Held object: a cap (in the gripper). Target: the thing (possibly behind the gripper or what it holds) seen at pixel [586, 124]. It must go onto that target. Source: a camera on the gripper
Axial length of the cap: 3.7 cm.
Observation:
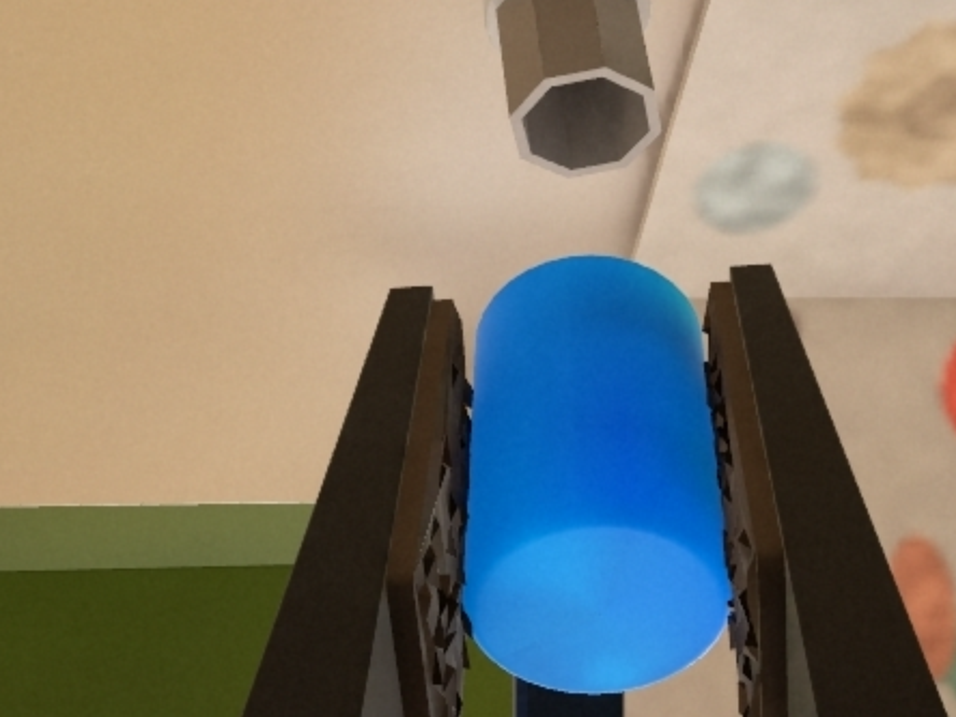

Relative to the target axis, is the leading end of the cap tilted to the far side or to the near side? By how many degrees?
Far side, 14°

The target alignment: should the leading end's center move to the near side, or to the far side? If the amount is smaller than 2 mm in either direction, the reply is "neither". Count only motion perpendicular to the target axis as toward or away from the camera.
Far side

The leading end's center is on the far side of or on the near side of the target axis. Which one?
Near side

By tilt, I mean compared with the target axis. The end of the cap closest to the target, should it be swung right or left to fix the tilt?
It should be swung left.

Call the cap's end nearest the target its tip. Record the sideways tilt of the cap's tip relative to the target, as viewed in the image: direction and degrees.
Right, 4°
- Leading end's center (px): [588, 344]
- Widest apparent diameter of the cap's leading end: 226 px
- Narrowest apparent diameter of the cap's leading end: 174 px
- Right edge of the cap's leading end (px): [701, 331]
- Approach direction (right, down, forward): [-0.14, -0.77, 0.63]
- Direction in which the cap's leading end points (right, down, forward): [-0.05, -0.60, 0.80]
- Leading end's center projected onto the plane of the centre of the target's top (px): [554, 111]
